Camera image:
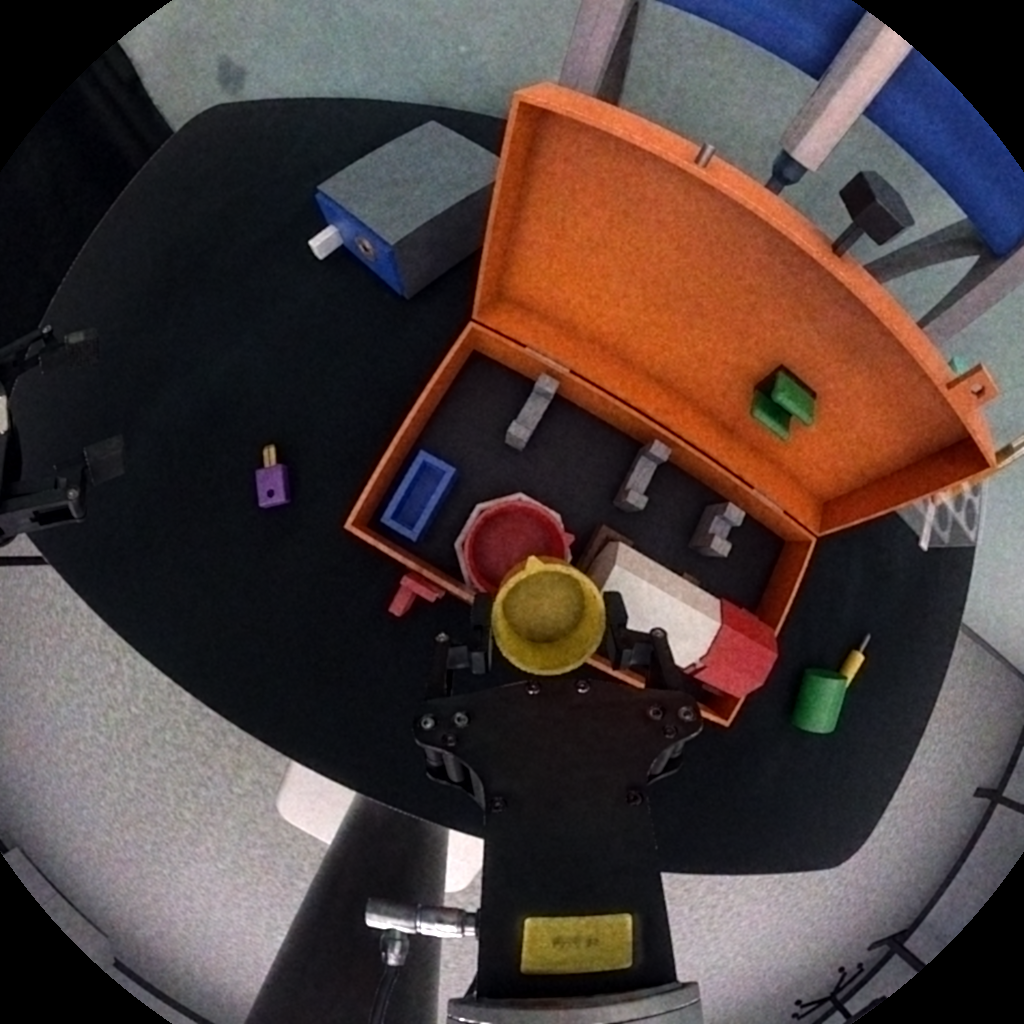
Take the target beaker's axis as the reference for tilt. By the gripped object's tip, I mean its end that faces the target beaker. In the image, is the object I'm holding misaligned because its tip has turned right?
Yes
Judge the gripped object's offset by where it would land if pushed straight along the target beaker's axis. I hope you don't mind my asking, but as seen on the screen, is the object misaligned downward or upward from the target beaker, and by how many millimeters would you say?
Downward, 25.5 mm
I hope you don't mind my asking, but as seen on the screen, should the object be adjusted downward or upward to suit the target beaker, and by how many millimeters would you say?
Upward, 25.5 mm
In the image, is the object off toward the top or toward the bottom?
Bottom
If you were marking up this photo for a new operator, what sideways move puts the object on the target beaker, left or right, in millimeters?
Left, 13.2 mm
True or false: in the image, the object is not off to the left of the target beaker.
True
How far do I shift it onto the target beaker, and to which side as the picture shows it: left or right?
13.2 mm to the left
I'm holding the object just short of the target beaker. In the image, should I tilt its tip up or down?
Down
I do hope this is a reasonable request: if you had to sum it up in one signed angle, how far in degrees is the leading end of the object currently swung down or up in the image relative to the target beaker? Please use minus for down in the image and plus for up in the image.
+2°
